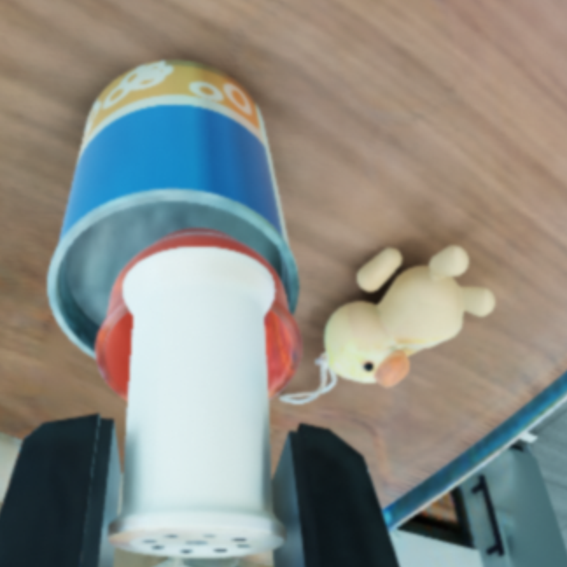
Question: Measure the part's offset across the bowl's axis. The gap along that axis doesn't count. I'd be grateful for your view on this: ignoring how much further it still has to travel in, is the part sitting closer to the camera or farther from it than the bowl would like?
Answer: closer

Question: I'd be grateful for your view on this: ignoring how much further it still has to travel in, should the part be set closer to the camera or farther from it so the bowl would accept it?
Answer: farther

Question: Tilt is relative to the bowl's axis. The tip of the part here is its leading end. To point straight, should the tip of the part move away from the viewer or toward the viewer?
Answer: away

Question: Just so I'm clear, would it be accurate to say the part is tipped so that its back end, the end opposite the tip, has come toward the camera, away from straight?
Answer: No
